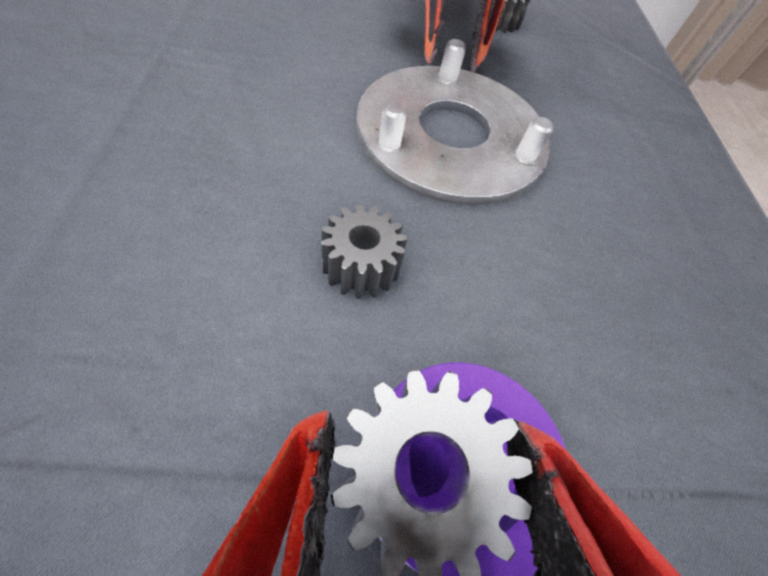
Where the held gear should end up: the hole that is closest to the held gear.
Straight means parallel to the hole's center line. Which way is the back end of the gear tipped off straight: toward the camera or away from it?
The back end is tipped toward the camera.

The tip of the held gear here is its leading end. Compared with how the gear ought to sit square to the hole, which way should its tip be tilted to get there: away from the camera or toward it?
Toward it

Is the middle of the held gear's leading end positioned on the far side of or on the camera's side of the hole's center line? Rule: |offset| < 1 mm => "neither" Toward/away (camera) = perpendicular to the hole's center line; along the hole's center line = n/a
Camera's side

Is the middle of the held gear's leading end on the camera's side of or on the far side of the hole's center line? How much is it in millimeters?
Camera's side, 22.9 mm

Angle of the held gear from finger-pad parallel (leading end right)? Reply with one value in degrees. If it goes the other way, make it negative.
-1
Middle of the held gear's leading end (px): [421, 465]
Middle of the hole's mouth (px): [472, 463]
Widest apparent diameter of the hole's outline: 143 px
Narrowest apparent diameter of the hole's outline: 120 px
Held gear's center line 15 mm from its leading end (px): [426, 468]
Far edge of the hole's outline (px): [525, 440]
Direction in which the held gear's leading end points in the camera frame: [0.00, 0.38, 0.93]
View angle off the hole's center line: 19 deg
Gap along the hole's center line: 26.3 mm
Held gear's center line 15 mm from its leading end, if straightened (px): [433, 458]
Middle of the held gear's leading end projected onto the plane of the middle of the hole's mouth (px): [404, 473]
